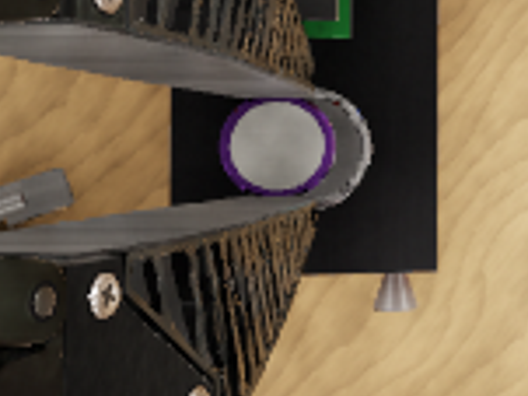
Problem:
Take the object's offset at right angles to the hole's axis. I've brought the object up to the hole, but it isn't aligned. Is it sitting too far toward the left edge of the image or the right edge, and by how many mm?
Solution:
The left edge, 3 mm

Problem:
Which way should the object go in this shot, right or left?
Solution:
It should go right.

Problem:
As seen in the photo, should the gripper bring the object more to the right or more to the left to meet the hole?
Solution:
It should bring it more to the right.
